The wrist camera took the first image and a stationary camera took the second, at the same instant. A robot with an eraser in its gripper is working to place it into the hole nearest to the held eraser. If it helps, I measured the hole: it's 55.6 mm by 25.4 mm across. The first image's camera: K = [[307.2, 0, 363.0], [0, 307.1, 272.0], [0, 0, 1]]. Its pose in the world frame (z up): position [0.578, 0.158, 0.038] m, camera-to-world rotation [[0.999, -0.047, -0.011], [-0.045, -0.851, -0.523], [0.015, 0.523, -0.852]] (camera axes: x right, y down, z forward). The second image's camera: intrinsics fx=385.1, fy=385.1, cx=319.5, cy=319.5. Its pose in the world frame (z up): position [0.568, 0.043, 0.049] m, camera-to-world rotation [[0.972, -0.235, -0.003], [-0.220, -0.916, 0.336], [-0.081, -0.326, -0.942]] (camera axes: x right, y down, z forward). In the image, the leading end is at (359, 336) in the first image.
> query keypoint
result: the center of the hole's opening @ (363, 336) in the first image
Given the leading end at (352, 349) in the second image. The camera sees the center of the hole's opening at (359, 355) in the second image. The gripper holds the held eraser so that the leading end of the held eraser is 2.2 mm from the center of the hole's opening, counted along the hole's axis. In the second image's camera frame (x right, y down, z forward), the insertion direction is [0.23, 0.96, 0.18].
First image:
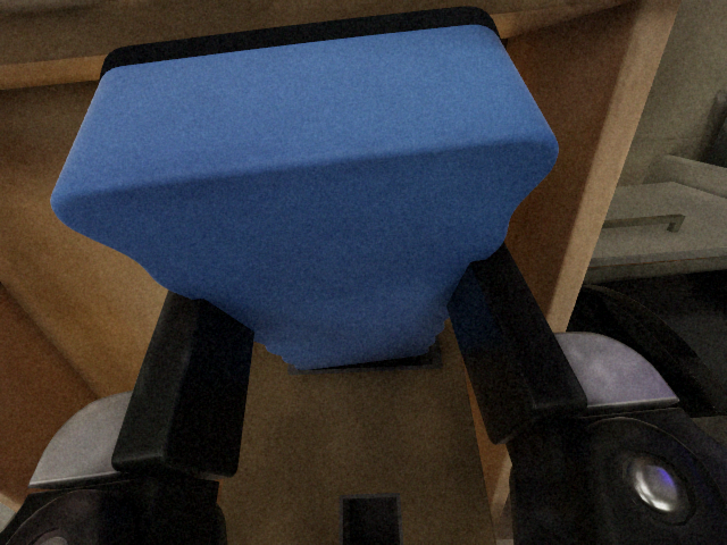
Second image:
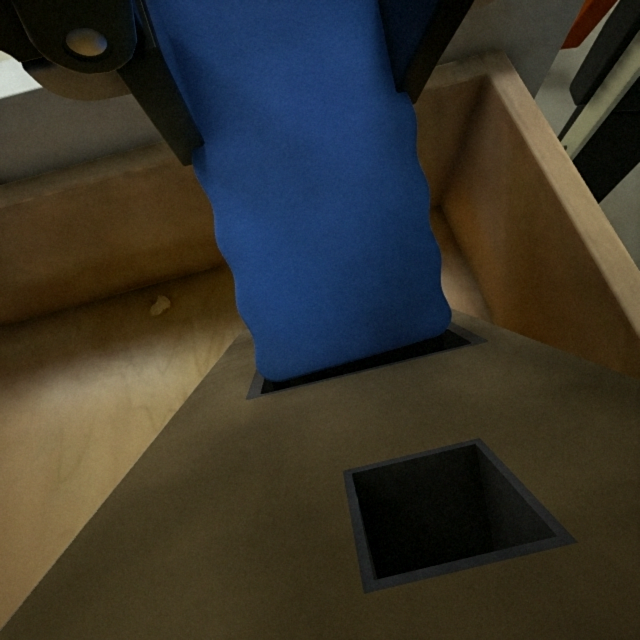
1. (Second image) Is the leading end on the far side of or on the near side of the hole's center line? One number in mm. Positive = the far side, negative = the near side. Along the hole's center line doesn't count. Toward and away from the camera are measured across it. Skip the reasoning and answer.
-0.4

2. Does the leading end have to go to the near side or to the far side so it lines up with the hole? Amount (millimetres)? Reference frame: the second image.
0.4 mm to the far side

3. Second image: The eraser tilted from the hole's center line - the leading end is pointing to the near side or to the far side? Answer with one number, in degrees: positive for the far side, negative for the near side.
+3

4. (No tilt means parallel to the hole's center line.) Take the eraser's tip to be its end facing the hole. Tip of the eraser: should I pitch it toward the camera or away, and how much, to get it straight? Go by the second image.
Toward, 3°

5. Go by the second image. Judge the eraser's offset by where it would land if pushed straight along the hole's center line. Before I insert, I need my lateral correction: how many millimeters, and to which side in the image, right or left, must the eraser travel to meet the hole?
1.5 mm, right

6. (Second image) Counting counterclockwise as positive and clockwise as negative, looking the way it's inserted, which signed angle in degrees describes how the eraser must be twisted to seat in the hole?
-4°

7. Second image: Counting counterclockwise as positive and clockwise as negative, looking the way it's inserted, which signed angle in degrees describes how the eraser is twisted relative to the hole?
4°

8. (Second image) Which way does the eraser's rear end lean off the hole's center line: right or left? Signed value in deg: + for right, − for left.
-1

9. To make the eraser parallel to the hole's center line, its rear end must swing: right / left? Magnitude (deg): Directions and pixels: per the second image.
1° right
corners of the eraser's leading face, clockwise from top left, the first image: (301, 317), (412, 303), (422, 355), (302, 371)
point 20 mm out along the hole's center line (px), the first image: (362, 320)
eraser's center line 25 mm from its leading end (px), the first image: (355, 317)
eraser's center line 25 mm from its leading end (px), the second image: (330, 262)
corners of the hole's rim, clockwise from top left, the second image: (267, 365), (439, 324), (474, 343), (258, 395)
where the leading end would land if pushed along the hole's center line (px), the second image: (354, 357)
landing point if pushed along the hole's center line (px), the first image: (360, 337)
